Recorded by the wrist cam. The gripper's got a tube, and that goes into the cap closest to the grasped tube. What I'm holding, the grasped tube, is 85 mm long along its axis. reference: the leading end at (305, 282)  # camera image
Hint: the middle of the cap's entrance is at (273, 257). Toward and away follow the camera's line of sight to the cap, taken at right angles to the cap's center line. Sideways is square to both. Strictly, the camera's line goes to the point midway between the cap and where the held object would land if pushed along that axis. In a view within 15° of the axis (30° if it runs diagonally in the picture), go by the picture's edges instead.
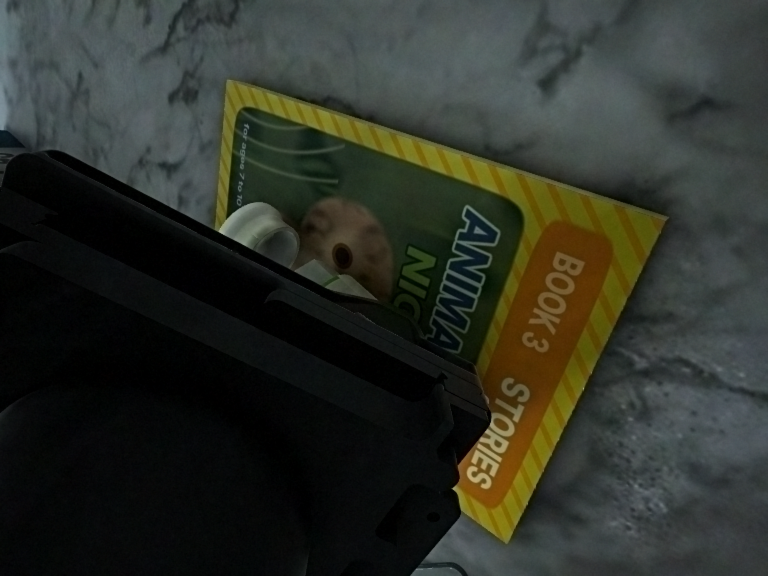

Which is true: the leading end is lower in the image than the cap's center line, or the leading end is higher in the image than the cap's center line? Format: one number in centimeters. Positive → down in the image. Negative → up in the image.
0.03
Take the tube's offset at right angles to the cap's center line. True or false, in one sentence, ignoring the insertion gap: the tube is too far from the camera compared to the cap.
True, it is too far from the camera.
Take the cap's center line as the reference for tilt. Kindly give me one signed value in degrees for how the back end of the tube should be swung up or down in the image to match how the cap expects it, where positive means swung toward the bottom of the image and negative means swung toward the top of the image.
-5°
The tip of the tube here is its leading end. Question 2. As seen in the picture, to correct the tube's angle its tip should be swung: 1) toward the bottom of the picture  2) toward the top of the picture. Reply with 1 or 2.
1
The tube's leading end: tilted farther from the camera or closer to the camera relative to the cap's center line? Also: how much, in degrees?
Farther, 1°
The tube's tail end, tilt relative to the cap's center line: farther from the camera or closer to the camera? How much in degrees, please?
Closer, 1°
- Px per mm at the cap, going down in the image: 2.4
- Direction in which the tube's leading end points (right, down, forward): [-0.69, -0.60, 0.40]
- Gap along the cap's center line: 1.64 cm
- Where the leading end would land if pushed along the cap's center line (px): (278, 262)
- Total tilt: 5°
